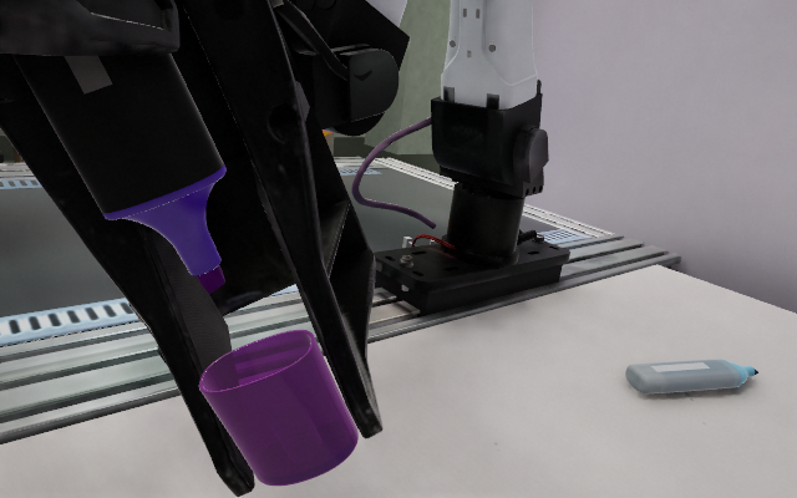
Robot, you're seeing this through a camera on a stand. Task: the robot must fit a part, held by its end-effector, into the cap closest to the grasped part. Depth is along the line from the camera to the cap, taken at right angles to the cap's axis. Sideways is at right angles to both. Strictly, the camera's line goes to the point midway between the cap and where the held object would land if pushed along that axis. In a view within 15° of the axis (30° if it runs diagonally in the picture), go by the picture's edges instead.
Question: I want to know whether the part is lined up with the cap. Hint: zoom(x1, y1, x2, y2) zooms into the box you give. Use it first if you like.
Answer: zoom(110, 190, 360, 440)
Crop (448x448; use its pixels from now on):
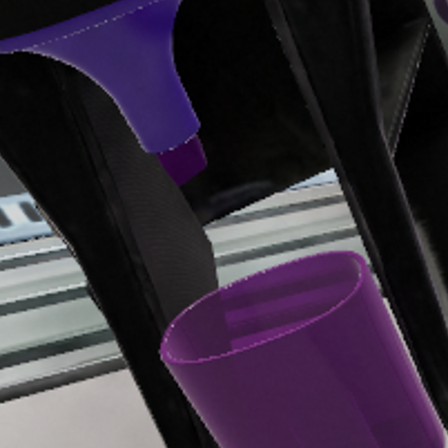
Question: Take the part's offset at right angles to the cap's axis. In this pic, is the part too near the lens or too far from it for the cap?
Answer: Too far
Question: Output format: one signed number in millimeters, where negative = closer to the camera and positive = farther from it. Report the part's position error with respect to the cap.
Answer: 18.9
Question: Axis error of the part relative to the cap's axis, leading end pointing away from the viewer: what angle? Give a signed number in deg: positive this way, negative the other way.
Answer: 0
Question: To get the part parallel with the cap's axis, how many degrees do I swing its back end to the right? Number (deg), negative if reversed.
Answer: -1
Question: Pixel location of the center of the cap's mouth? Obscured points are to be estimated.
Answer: (263, 304)
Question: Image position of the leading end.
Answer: (194, 180)
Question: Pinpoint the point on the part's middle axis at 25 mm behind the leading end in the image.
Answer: (106, 12)
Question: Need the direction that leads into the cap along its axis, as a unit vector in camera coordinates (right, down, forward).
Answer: [0.31, 0.84, 0.44]
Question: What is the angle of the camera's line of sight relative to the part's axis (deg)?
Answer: 68°
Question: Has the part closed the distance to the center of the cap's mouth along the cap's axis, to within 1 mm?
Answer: no
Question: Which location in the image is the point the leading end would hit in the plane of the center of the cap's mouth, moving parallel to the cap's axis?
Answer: (229, 245)
